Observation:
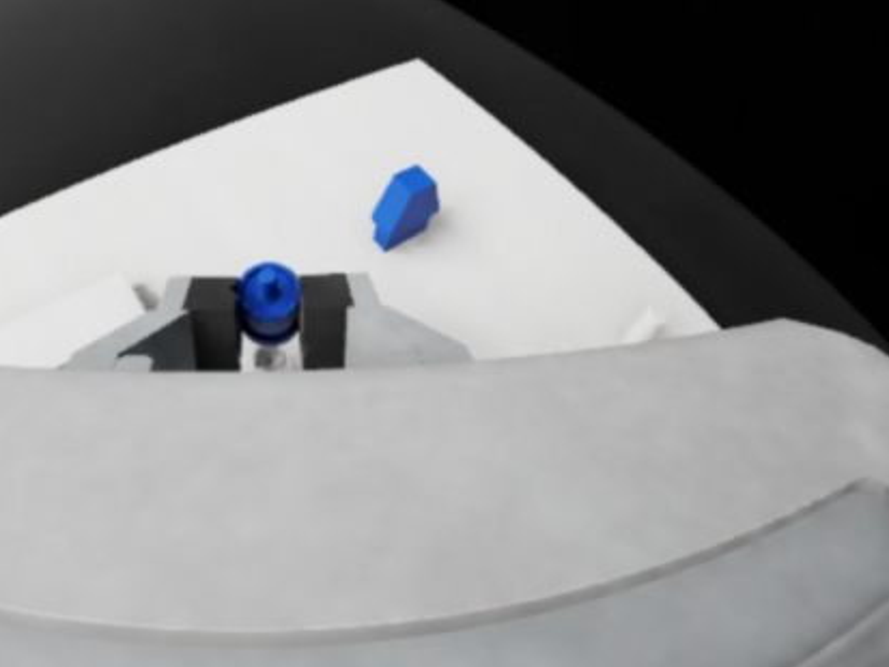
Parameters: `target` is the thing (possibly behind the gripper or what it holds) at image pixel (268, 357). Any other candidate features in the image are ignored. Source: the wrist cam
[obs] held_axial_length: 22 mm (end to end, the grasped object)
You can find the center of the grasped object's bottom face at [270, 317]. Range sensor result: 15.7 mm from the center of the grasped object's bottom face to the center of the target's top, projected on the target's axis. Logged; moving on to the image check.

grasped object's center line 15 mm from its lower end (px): [269, 289]
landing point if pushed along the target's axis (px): [270, 349]
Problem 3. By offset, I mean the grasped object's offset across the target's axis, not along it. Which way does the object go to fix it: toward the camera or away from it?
Toward the camera, 2 mm.
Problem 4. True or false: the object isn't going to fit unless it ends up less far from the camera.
True
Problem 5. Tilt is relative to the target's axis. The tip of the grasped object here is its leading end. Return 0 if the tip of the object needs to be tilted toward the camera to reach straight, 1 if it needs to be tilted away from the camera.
0
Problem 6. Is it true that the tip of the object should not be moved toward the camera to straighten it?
No
